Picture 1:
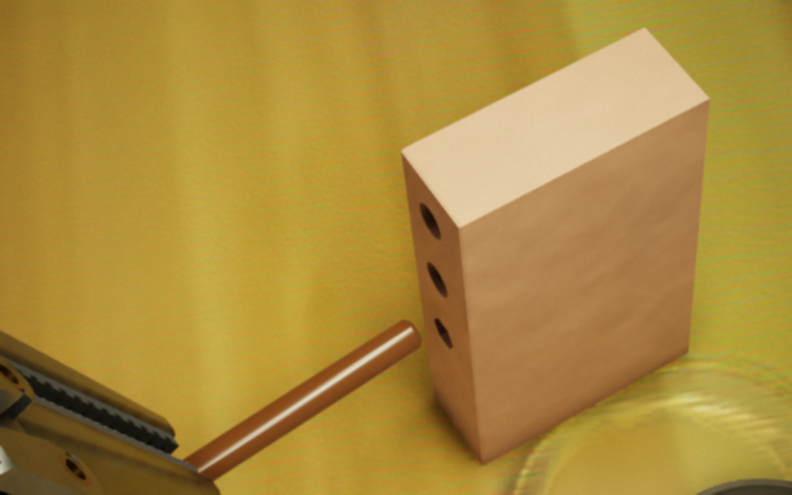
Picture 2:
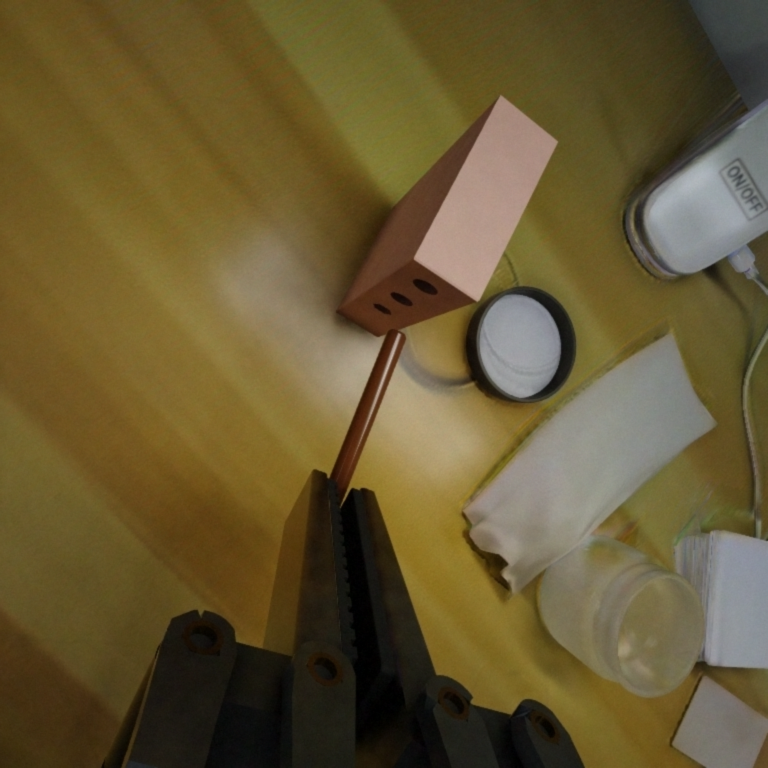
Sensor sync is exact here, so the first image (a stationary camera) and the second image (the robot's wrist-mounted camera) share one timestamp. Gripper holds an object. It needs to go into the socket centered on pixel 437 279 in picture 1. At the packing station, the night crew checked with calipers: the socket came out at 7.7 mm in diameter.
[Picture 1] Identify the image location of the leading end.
(414, 331)
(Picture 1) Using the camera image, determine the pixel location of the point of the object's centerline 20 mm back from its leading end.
(327, 387)
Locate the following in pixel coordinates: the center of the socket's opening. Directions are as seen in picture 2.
(401, 299)
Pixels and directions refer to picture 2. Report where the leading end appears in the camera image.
(397, 332)
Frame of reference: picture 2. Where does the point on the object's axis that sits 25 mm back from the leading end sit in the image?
(369, 405)
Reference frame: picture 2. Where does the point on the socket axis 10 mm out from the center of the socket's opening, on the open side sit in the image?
(386, 327)
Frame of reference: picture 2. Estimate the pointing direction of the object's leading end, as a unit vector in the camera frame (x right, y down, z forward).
[0.36, -0.92, 0.16]
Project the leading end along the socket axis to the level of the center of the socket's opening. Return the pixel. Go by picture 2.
(409, 310)
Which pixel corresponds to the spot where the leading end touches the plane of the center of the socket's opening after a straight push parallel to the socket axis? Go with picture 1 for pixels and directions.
(452, 311)
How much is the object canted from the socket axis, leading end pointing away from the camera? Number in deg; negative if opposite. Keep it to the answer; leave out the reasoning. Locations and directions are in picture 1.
4
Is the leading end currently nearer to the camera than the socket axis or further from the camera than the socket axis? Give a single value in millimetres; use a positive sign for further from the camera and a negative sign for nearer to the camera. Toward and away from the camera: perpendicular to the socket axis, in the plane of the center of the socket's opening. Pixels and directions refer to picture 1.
1.2
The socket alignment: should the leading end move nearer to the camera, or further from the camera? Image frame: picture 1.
nearer
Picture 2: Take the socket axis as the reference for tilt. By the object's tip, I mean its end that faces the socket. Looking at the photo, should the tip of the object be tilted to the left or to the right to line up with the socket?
To the right.
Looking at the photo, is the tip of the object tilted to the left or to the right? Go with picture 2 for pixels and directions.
To the left.
